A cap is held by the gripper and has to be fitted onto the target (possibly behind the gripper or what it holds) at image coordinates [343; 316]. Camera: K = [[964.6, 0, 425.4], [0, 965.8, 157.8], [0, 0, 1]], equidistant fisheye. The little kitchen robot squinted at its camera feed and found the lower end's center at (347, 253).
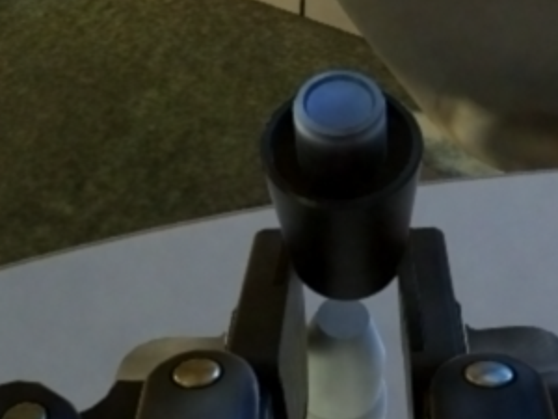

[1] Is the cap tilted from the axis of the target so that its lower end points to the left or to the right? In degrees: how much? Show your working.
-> Lower end at (347, 253)
30 mm back along its center line: (339, 104)
If it were straight, that would be at (363, 80)
The difference has a component of 21.1 px to the left
At about 8.94 px/mm, that's 21.1 / 8.94 = 2.4 mm
Its top leans asin(2.4 / 30) = 5° that way, so its lower end points to the right
Final answer: Right, 5°

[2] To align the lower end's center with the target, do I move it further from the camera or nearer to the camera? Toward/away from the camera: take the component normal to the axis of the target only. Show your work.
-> Lower end at (347, 253), target at (343, 316)
Gap along the axis ≈ 16.9 mm
Pushed straight on, it lands at (341, 327)
Its miss has a component of 10.9 px nearer to the camera
Scale that way ≈ 5.38 px/mm
Offset = 10.9 / 5.38 = 2.0 mm
Final answer: Further

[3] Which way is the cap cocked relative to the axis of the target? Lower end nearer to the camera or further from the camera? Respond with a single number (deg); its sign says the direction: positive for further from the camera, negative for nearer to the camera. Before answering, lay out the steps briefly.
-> If it were straight, the cap would be seen about 41° from end-on
It's seen about 33° from end-on
Its top leans 41 - 33 = 8° nearer to the camera, so its lower end points further from the camera
Final answer: 8

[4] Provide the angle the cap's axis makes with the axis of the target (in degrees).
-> 9°
